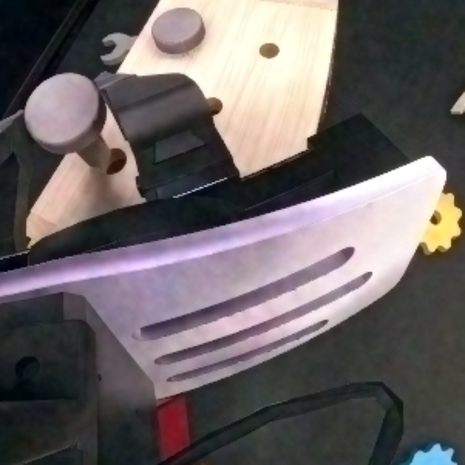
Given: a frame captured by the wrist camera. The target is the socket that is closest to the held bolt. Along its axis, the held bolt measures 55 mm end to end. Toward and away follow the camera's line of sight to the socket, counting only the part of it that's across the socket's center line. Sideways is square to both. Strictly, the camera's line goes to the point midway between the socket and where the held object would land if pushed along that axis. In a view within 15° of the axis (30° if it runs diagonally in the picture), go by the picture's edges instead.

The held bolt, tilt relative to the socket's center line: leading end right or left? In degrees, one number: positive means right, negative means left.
0
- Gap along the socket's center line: 7 mm
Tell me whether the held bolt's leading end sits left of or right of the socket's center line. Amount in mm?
4 mm left
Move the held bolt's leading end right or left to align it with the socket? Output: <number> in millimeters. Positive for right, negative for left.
4
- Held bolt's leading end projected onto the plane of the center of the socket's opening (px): x=102, y=161
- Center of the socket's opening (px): x=112, y=161
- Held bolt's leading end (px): x=97, y=155
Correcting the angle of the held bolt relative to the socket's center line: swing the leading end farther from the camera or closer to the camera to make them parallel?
Closer
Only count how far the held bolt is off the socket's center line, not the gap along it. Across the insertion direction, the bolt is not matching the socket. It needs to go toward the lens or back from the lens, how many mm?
Toward the lens, 4 mm.
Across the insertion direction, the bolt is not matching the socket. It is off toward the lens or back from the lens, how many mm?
Back from the lens, 4 mm.
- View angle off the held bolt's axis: 27°
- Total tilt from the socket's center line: 11°
